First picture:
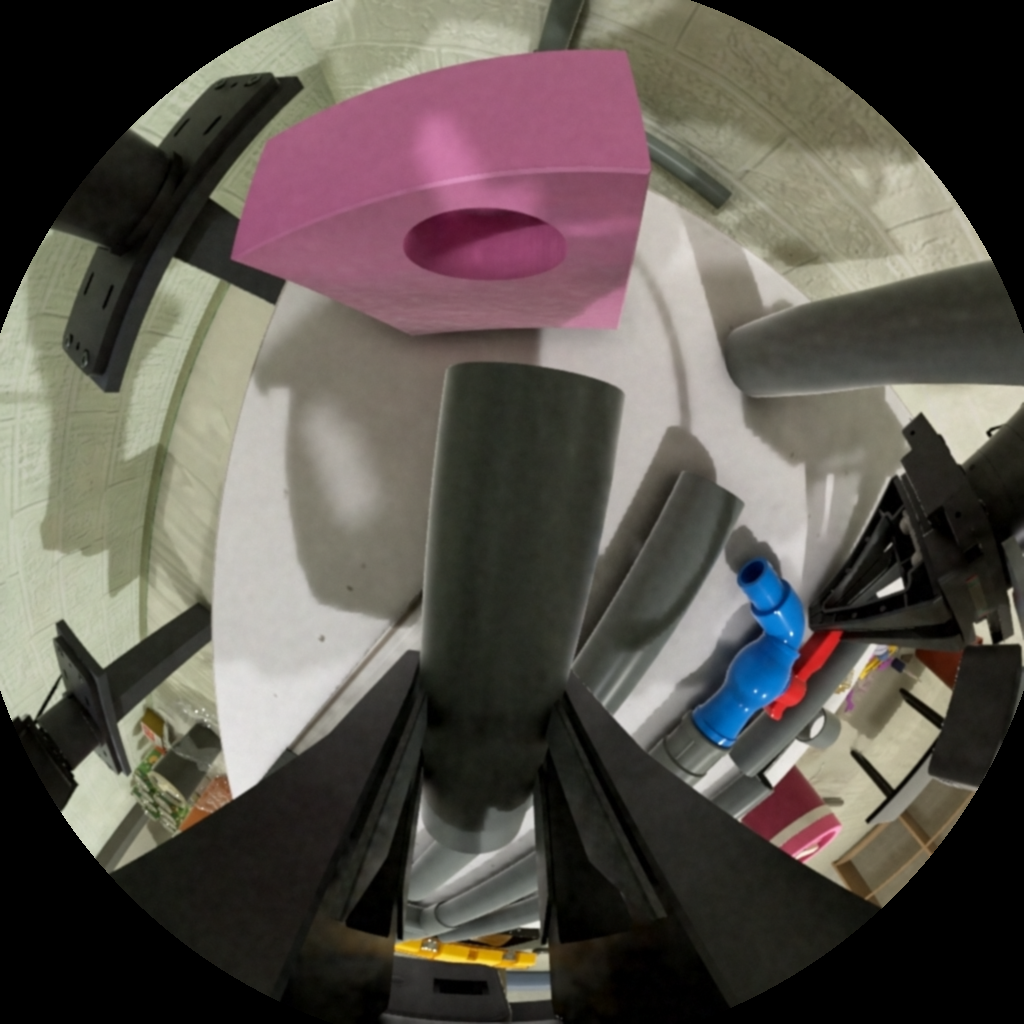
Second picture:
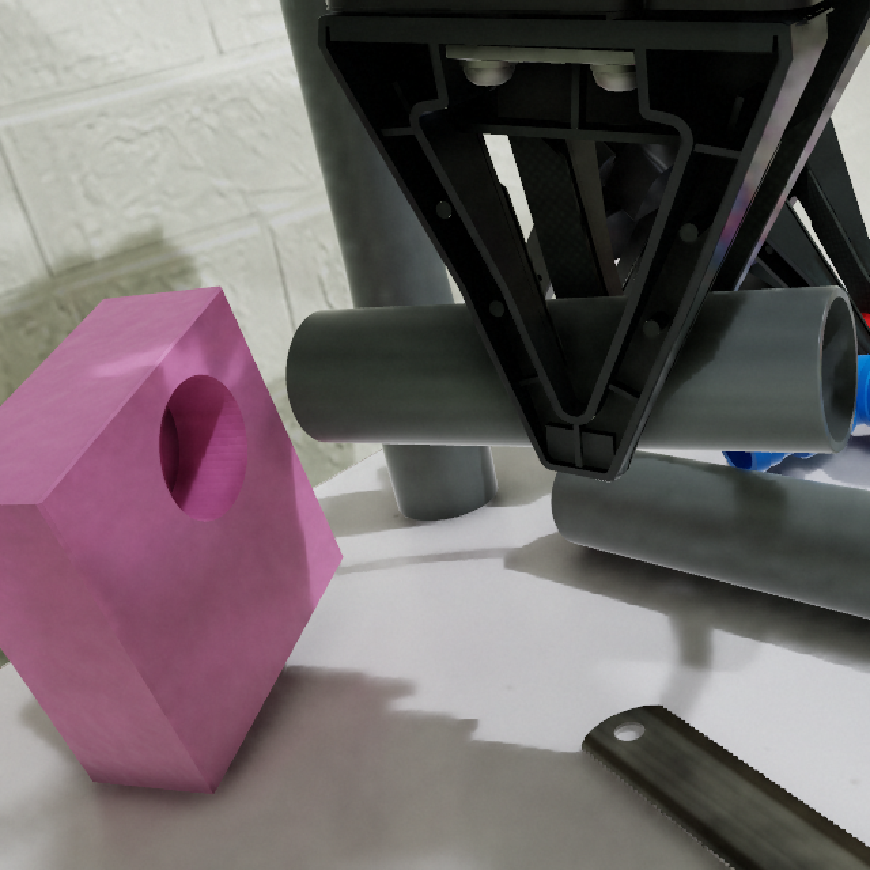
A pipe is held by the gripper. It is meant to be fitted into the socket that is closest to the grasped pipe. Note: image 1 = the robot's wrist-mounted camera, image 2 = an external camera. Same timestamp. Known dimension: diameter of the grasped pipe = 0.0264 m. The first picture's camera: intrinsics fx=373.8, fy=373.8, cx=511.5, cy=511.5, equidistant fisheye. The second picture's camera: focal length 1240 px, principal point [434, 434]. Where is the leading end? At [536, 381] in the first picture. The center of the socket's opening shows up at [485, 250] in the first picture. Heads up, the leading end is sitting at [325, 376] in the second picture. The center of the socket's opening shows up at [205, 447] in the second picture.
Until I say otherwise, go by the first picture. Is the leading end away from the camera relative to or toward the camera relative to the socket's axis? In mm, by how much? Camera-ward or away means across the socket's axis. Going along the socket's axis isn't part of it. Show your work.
The first picture: leading end at [536, 381], socket at [485, 250]
The second picture: leading end at [325, 376], socket at [205, 447]
Let g be the gap along the axis, d the offset away from the first picture's camera, and s the offset to the right in the first picture
s ≈ 9.0 mm
In the first picture it looks 18.6 mm out along the axis: 0.88 g + 0.46 d - 0.03 s = 18.6
In the second picture it looks -13.2 mm across the axis (down is positive): 0.92 d - 0.4 s = -13.2
Solving: g = 26.9 mm, d = -10.4 mm
Answer: toward, 10.4 mm
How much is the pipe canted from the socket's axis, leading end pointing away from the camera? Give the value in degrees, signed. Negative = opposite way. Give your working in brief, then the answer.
If it were straight, the pipe would be seen about 82° from end-on
It's seen about 82° from end-on
Its back end leans 82 - 82 = 0°
Answer: 0
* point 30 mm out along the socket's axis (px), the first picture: [479, 405]
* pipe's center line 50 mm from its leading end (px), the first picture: [493, 673]
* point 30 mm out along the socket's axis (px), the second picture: [331, 442]
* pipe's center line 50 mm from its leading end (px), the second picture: [552, 373]
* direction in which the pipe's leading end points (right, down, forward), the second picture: [-0.86, -0.01, 0.52]
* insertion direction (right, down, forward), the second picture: [-0.90, 0.04, 0.43]
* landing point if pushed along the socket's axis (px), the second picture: [214, 384]
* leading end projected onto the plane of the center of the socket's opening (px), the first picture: [539, 224]
